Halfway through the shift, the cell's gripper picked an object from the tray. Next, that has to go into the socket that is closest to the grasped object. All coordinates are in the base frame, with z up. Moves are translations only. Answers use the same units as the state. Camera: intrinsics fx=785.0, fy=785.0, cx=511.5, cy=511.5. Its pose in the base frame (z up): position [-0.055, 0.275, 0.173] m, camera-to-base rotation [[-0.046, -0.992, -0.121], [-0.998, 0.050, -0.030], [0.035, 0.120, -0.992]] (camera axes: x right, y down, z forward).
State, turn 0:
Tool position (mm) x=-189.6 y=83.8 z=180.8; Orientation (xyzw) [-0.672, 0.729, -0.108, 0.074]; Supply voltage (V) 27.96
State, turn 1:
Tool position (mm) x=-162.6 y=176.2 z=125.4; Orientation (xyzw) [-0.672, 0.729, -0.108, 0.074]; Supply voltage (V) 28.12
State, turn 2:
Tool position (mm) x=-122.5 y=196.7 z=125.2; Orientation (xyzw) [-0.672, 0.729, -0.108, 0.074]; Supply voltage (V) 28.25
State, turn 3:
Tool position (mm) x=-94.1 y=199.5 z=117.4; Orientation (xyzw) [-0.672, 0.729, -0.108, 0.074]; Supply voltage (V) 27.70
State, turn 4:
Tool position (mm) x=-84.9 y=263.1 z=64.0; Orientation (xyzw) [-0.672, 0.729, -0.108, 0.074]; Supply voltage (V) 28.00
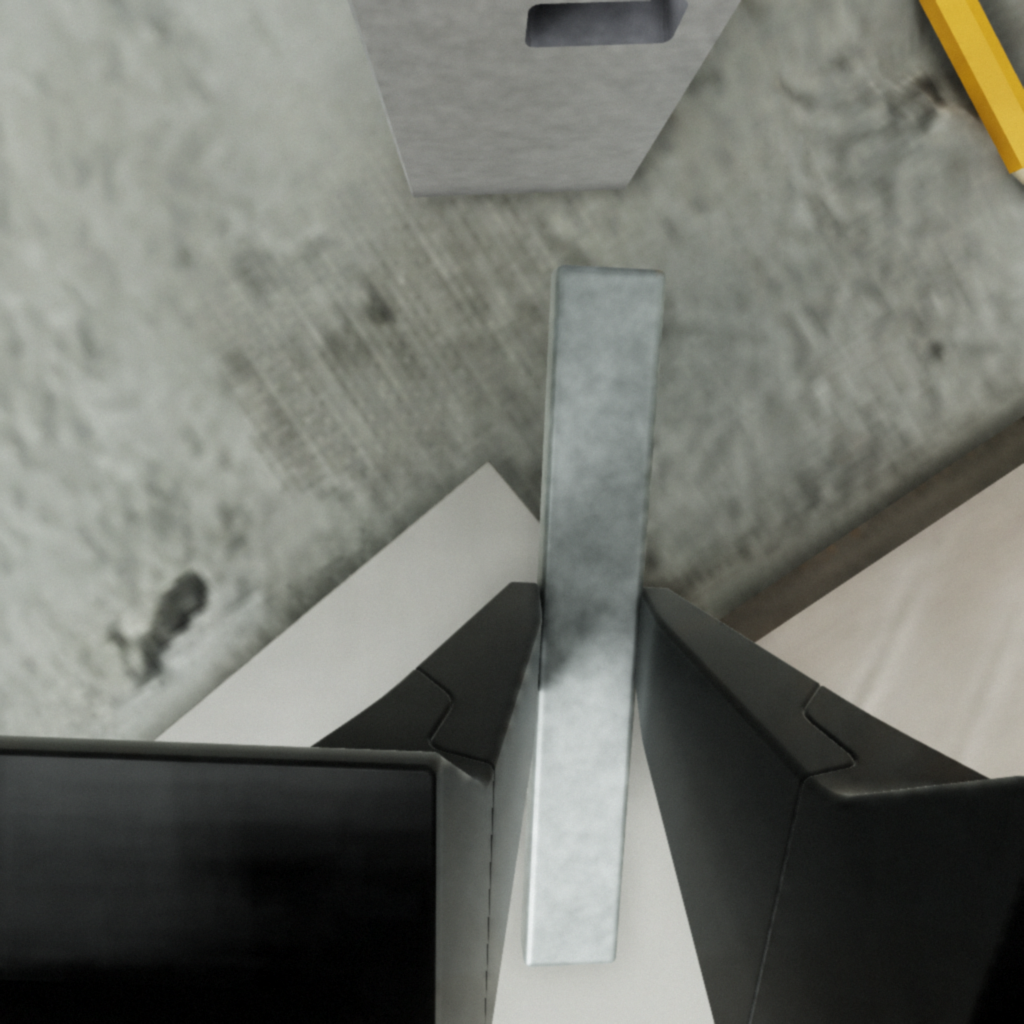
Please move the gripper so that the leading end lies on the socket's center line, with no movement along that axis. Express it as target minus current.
x=0.0 y=0.0 z=2.2

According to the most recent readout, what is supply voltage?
28.00 V
